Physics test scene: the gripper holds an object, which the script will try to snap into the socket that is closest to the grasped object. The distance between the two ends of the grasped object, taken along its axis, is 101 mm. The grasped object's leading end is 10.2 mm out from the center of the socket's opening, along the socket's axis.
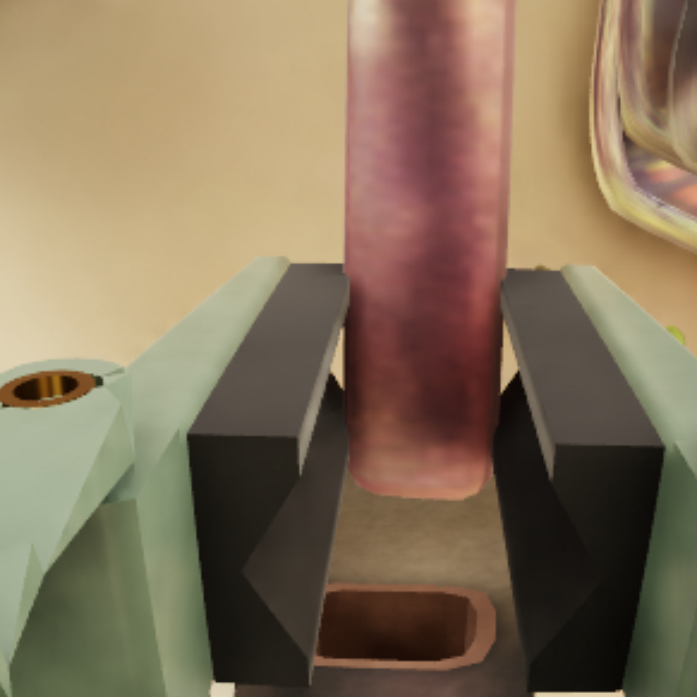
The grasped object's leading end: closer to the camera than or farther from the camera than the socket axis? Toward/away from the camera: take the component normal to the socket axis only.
farther
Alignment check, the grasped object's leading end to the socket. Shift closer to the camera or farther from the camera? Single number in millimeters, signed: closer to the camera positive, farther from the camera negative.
12.5
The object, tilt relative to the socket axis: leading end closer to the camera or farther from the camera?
closer
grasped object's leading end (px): (423,494)
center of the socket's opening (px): (387,624)
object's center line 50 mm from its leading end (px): (431,73)
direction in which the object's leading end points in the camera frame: [-0.01, 0.95, 0.32]
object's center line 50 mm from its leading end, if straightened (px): (435,78)
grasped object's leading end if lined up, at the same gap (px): (387,560)
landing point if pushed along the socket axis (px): (421,557)
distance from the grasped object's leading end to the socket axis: 13.1 mm
